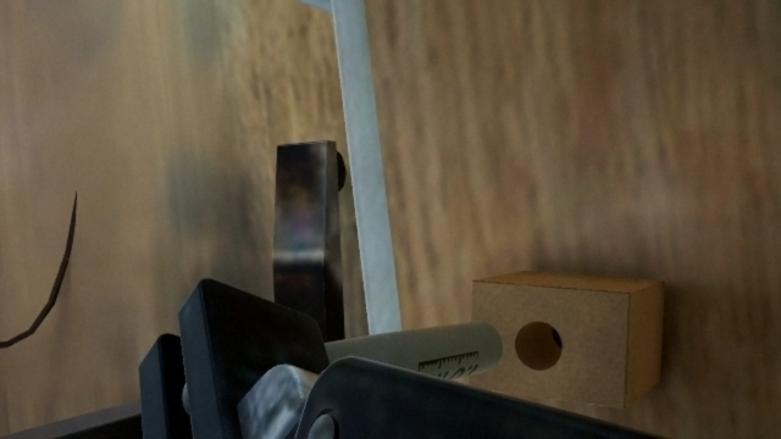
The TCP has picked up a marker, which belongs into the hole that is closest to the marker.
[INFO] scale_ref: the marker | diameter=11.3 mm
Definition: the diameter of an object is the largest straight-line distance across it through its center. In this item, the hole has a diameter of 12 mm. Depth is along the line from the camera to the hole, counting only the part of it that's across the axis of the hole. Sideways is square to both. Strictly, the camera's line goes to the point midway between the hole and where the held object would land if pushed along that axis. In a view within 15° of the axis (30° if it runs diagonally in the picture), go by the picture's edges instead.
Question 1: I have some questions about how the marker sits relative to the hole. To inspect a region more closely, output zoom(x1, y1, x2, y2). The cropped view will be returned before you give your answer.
zoom(330, 179, 590, 439)
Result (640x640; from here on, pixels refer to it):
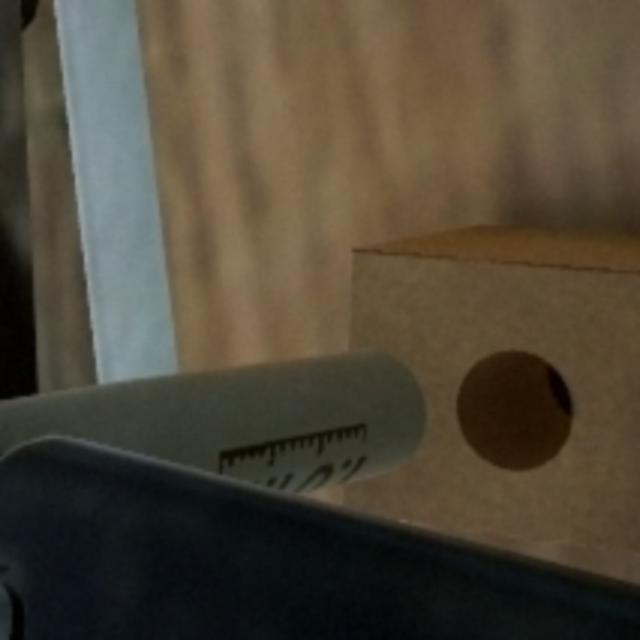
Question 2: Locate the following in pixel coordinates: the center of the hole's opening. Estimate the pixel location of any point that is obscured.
(514, 410)
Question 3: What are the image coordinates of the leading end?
(370, 411)
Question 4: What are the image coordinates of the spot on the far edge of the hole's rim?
(461, 430)
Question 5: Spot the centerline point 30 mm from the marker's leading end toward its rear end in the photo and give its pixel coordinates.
(197, 443)
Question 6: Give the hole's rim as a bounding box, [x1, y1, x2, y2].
[456, 350, 572, 471]
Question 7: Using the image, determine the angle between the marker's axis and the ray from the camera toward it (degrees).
27.0 degrees
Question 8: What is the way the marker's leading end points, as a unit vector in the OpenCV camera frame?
[0.53, 0.03, 0.85]
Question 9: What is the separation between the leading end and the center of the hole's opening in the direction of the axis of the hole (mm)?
29.8 mm
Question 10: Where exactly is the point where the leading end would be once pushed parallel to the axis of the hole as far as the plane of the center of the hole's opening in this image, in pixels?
(479, 372)
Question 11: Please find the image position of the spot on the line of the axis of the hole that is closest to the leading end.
(408, 454)
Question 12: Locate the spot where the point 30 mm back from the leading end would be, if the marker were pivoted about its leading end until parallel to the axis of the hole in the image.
(228, 462)
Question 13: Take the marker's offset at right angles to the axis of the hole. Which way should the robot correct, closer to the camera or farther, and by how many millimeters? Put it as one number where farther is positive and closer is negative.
-1.9 mm
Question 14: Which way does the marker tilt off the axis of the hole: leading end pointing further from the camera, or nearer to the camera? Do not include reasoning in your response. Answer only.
Nearer
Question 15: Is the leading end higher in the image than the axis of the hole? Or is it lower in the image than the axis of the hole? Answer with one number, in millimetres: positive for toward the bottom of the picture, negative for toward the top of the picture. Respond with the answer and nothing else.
-4.7
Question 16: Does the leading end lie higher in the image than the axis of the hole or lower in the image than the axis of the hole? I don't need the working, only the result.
Higher
